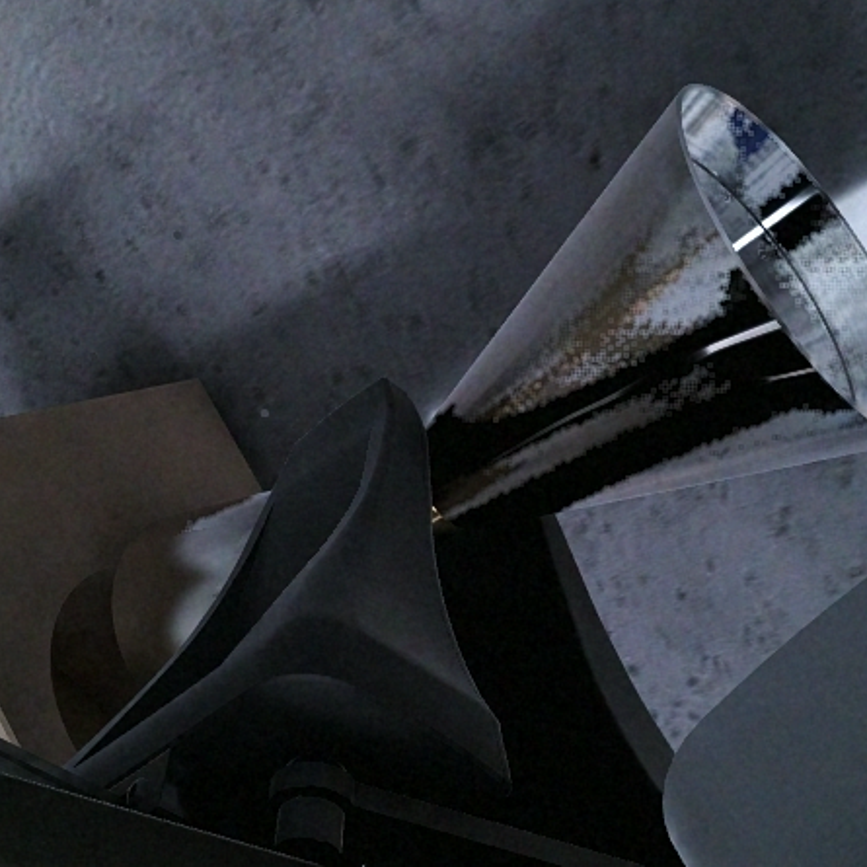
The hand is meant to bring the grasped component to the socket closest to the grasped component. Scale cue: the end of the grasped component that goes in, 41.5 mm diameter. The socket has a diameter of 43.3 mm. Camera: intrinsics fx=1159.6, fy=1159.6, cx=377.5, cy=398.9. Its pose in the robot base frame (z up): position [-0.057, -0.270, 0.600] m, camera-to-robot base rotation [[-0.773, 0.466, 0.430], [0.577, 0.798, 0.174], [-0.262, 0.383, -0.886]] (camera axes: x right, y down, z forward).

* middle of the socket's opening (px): (163, 689)
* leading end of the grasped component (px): (219, 626)
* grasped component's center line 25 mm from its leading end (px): (313, 567)
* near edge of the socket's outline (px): (73, 745)
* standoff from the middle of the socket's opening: 0.0052 m
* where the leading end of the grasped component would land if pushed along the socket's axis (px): (198, 639)
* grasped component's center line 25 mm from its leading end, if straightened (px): (327, 560)
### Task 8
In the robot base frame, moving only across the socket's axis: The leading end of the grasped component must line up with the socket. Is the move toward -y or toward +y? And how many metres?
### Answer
0.0001 m +y
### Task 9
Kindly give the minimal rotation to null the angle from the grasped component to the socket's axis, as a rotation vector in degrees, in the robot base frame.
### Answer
[0, -9, -3]
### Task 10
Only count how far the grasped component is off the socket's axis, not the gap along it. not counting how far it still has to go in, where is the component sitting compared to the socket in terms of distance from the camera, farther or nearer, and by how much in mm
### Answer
farther, 13.5 mm
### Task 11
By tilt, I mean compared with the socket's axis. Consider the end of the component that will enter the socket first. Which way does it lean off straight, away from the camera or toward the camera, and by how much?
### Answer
Away from the camera, 9°
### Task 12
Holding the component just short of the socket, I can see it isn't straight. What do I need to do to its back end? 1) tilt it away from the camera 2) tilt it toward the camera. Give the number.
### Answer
1
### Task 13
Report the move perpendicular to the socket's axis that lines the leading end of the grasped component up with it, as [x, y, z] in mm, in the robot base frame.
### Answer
[0.0, 0.1, 14.1]
